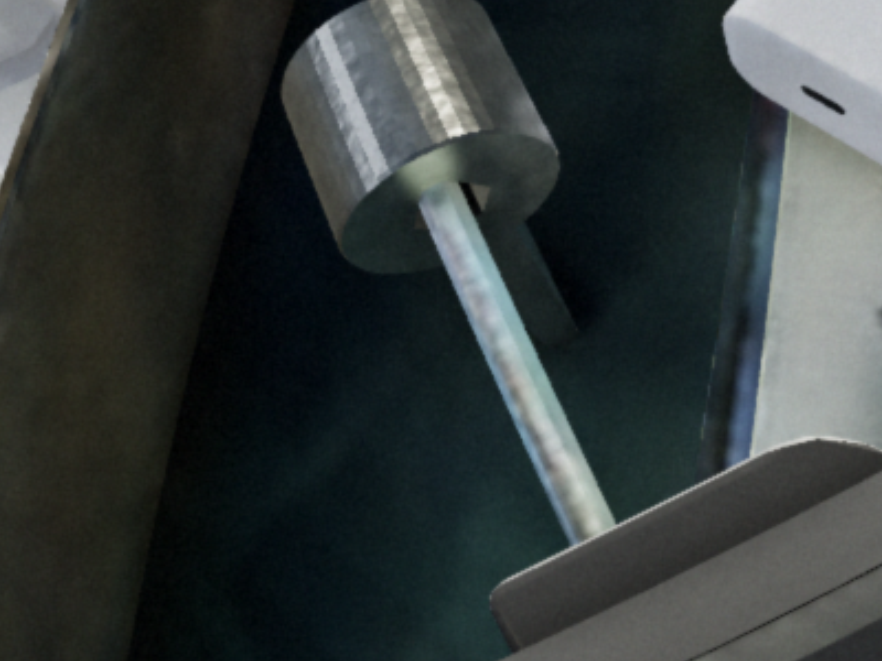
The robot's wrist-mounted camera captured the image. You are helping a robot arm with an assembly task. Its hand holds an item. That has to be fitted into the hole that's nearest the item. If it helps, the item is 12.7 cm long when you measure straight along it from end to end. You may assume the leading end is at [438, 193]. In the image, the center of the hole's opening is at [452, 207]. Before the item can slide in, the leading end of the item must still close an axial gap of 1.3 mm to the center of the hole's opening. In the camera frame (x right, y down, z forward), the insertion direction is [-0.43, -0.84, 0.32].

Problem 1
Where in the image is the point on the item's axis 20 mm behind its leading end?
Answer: [500, 333]
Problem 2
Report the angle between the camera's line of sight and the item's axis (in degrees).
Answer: 63°
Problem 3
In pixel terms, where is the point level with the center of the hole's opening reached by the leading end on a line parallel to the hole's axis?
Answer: [434, 185]
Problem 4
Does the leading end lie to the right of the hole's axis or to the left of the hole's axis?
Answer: Left
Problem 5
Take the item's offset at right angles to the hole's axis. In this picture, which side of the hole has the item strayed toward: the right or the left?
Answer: It has strayed toward the left.
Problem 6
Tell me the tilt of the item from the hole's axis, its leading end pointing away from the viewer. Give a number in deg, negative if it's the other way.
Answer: -2
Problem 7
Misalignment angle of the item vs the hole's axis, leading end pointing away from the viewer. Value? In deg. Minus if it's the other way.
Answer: -2
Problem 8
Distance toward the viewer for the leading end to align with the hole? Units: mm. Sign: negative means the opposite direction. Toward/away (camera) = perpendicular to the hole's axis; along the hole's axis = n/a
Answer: -7
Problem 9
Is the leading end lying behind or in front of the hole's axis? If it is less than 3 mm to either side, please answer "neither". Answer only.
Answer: In front
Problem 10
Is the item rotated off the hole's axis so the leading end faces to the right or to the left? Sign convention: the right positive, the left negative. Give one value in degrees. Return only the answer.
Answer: 1
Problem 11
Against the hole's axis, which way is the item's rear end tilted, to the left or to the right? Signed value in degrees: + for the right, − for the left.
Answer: -1
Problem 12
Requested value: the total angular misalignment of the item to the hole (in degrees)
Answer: 2°
